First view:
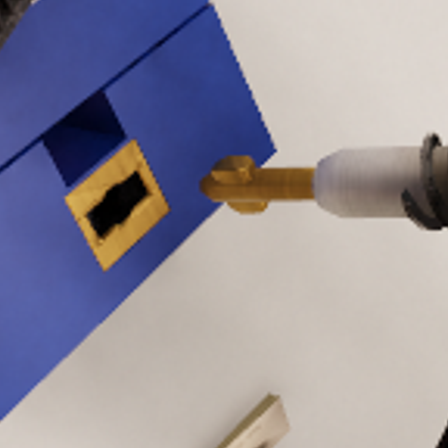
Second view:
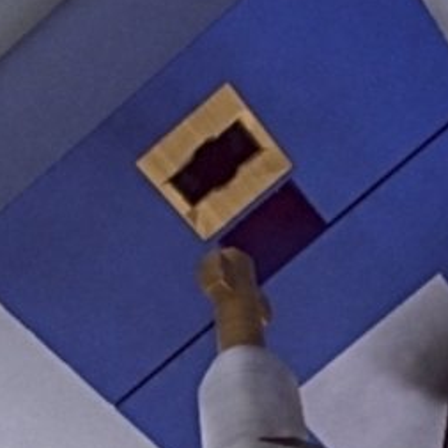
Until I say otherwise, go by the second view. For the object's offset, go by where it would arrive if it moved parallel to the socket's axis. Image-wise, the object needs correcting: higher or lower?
Higher
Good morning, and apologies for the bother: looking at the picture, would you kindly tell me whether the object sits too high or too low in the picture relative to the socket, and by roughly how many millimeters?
Too low, by 6 mm
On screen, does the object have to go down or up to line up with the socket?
Up
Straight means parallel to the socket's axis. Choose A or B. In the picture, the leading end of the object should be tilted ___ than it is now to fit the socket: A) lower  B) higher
A
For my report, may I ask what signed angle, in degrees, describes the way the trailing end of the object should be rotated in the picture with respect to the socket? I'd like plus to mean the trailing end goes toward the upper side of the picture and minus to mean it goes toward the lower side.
+8°
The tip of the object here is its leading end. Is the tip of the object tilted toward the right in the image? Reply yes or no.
yes
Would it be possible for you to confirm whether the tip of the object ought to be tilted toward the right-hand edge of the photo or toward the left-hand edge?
It ought to be tilted toward the left-hand edge.
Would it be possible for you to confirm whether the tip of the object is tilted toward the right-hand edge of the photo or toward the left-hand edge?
It is tilted toward the right-hand edge.
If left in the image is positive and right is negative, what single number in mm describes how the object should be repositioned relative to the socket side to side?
-4 mm
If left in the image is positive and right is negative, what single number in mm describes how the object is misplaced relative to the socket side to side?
+4 mm
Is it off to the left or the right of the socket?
left
